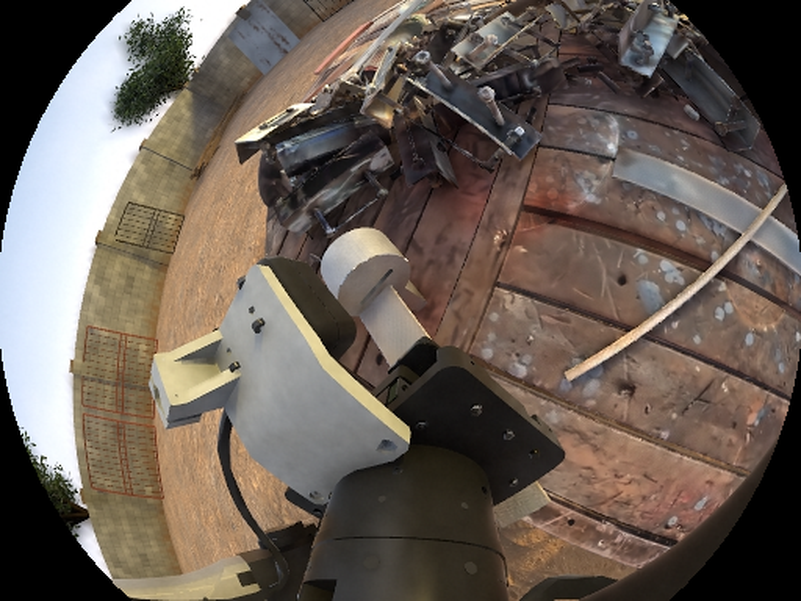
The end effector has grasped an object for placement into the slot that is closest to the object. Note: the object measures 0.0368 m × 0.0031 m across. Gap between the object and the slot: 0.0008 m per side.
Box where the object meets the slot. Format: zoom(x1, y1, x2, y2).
zoom(280, 190, 440, 350)
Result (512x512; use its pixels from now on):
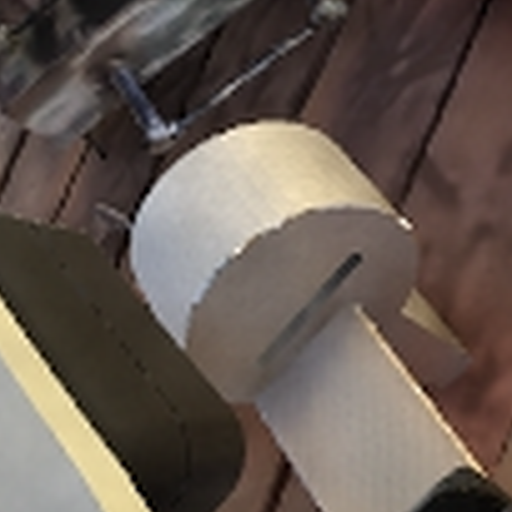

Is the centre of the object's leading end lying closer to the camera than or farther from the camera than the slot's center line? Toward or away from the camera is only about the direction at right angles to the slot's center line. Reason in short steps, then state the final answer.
Leading end at x=302, y=352, slot at x=306, y=312
Gap along the axis ≈ 1.8 mm
Pushed straight in, it lands at x=299, y=347
Its miss has a component of 25.0 px farther from the camera
Scale that way ≈ 2.43 px/mm
Offset = 25.0 / 2.43 = 10.3 mm
Answer: Farther

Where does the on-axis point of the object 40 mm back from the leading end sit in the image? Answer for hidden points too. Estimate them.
x=386, y=475

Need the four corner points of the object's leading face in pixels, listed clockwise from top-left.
x=348, y=299, x=355, y=302, x=259, y=403, x=252, y=401

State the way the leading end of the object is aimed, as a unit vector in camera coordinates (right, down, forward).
[-0.51, -0.69, 0.51]

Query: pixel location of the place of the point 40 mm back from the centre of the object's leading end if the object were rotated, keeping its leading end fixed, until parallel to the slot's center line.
x=386, y=473

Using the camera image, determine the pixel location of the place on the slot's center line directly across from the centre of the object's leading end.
x=310, y=317
